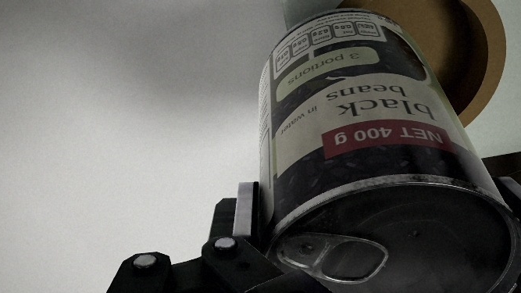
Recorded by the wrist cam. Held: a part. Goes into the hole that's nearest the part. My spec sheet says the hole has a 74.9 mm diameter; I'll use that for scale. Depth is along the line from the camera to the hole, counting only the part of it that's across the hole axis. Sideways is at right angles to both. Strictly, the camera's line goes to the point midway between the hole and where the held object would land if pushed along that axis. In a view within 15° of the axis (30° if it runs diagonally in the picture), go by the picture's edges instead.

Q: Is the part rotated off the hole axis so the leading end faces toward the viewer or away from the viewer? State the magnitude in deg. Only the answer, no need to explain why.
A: toward, 8.8°
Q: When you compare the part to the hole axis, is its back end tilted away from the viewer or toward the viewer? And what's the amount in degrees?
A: away, 8.8°
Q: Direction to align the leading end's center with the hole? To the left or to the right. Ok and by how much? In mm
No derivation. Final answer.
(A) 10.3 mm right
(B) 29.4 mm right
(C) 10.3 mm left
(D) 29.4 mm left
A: B
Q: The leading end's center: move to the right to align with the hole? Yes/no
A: yes
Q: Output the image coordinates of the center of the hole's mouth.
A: x=405, y=70
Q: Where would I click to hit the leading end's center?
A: x=340, y=85
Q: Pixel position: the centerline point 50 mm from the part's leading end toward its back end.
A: x=357, y=154
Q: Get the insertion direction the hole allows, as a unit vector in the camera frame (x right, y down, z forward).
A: [0.05, -0.53, 0.85]
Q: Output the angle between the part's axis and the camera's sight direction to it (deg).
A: 31.9°
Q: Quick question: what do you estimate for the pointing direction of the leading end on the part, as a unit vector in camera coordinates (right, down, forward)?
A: [0.00, -0.65, 0.76]
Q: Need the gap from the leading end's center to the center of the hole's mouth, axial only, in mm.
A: 15.9 mm
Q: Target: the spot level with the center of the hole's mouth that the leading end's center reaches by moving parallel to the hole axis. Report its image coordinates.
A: x=336, y=72
